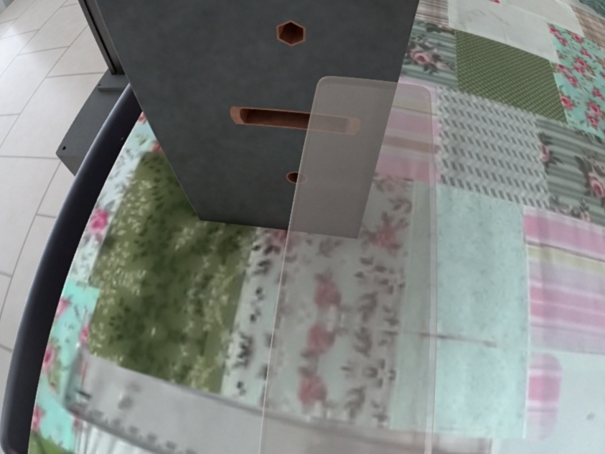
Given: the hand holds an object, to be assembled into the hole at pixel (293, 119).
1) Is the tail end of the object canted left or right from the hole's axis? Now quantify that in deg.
1° right
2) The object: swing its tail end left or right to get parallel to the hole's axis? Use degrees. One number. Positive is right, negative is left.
-1
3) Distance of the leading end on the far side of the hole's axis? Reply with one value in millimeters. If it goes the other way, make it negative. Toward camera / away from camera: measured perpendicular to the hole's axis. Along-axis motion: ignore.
-21.6
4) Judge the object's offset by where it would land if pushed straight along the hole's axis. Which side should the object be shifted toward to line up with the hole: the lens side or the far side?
the far side
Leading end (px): [374, 81]
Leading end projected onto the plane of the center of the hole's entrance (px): [374, 80]
